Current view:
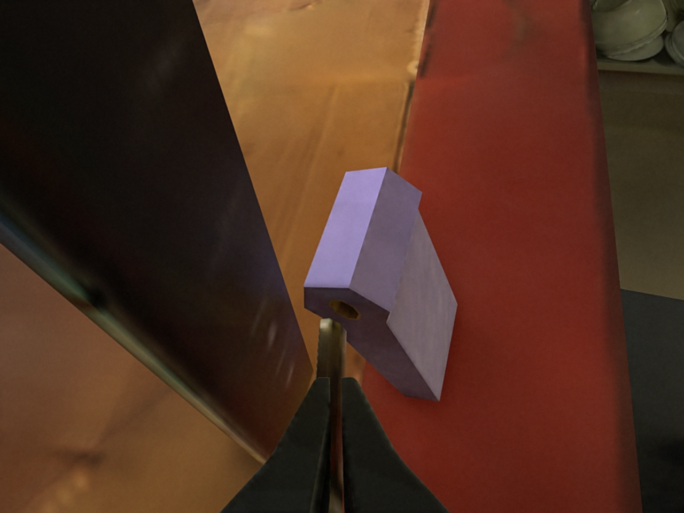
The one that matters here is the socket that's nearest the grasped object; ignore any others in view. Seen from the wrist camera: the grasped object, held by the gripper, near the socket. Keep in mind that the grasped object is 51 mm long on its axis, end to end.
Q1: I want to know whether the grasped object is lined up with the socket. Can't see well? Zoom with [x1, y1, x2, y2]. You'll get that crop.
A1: [270, 260, 400, 390]
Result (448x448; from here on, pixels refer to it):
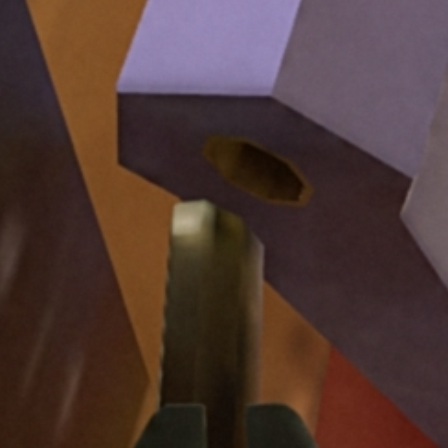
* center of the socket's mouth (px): (257, 171)
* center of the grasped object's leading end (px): (217, 230)
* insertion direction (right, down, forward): [0.28, -0.82, 0.49]
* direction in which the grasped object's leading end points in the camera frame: [0.03, -0.69, 0.73]
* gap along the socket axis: 6.0 mm
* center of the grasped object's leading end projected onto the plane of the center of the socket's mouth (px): (238, 164)
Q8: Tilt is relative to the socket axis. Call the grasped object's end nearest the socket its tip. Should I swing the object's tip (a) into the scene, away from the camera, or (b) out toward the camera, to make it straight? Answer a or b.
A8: b
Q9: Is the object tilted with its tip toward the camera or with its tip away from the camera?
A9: It's tilted 18° with its tip away from the camera.
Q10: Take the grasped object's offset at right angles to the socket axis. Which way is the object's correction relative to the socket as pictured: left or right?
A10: Right
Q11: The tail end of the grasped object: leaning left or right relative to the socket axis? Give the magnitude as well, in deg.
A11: 12° right
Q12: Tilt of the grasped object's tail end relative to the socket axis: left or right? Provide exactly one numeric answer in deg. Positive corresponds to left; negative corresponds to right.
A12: -12
